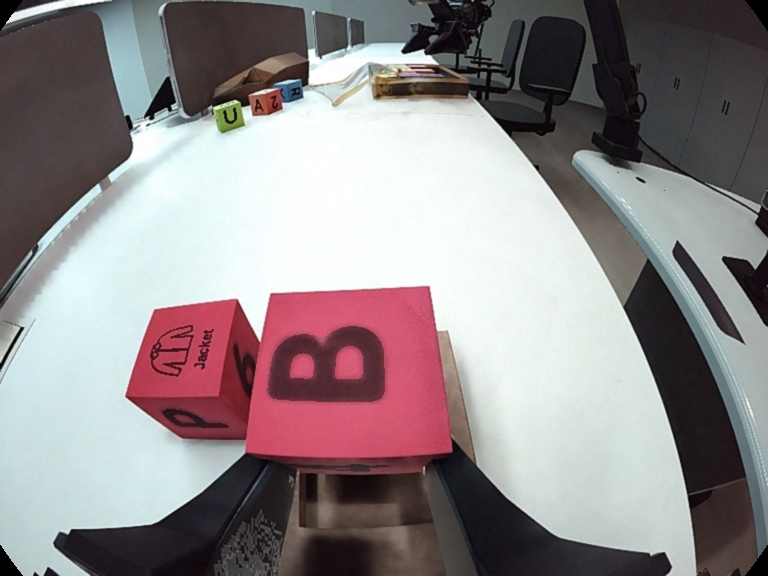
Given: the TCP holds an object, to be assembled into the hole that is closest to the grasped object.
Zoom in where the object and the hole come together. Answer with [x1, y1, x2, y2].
[230, 276, 530, 576]
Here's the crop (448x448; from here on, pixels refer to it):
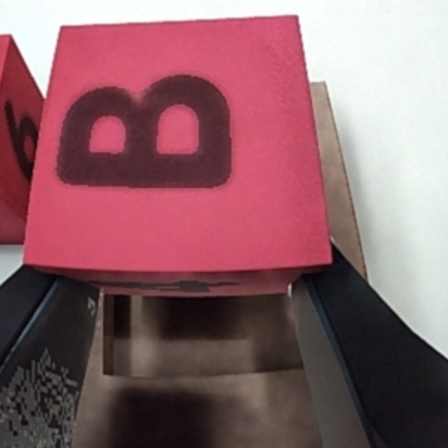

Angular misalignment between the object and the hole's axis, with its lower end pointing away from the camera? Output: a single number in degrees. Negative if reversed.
6

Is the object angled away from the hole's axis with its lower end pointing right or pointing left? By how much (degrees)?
2° right

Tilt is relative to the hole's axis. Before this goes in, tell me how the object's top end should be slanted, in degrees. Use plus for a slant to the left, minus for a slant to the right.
-2°

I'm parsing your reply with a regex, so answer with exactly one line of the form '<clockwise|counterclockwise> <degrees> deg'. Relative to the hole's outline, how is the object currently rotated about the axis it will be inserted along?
clockwise 2 deg

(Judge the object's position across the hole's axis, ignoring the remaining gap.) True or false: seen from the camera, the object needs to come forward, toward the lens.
True

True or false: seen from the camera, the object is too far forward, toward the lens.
False

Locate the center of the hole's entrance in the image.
(207, 275)

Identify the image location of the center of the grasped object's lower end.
(197, 205)

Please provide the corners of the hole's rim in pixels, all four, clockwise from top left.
(108, 187), (298, 175), (326, 364), (102, 375)

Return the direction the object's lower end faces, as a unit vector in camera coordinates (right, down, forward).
[0.03, 0.62, 0.79]

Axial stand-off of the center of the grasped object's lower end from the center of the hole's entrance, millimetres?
Hard to tell when looking along the axis: probably 0 to 10 mm. A look from the side would settle it.

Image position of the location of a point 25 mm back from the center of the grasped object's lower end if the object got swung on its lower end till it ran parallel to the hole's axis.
(188, 165)

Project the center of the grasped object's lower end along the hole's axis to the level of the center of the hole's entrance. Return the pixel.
(199, 212)
